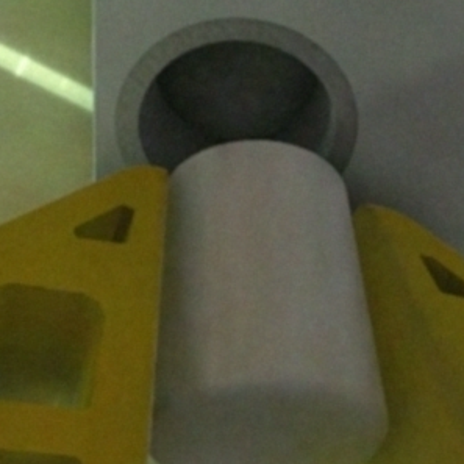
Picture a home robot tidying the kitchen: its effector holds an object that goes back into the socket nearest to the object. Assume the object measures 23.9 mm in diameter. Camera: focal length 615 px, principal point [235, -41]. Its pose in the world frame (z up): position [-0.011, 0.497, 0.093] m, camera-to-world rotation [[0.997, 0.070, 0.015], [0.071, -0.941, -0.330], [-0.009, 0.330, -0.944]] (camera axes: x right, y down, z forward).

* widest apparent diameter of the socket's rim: 198 px
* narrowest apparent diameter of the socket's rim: 168 px
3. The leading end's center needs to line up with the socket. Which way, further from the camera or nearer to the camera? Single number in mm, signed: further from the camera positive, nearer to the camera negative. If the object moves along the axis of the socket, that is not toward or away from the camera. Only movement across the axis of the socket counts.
-9.4
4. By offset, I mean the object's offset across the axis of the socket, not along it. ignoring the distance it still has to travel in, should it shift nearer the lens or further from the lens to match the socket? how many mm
nearer the lens, 9.4 mm
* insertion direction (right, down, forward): [0.01, -0.33, 0.94]
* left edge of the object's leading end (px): [161, 205]
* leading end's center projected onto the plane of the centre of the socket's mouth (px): [253, 188]
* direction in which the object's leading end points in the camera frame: [-0.01, -0.53, 0.85]
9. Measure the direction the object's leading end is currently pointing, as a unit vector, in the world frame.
[-0.03, 0.22, -0.97]
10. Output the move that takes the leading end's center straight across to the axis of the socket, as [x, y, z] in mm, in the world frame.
[-3.0, 9.2, 0.0]
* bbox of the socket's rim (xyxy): [137, 39, 335, 208]
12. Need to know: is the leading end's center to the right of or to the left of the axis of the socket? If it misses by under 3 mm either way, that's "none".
none
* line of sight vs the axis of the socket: 35°
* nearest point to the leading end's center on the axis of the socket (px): [236, 143]
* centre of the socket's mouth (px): [236, 128]
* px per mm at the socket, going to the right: 7.7
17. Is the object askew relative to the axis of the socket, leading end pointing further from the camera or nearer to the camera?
nearer
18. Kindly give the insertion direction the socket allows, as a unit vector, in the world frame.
[0.00, 0.00, -1.00]
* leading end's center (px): [253, 204]
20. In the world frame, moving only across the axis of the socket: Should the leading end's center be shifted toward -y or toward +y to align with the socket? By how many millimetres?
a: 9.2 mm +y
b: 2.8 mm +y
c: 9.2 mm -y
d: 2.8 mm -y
a
